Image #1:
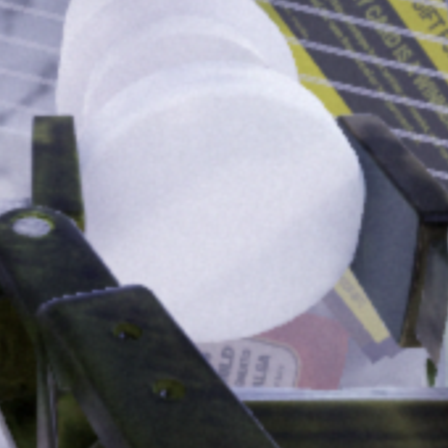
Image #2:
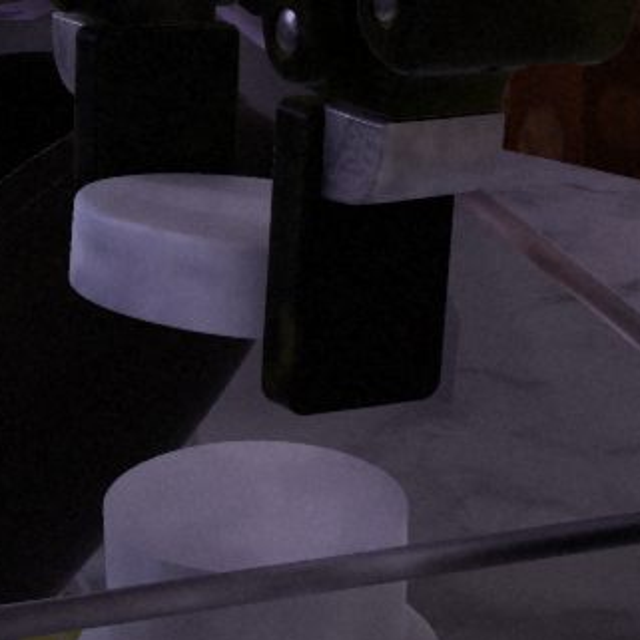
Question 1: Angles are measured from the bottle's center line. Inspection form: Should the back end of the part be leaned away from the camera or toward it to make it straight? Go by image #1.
The back end should be leaned 10° toward the camera.
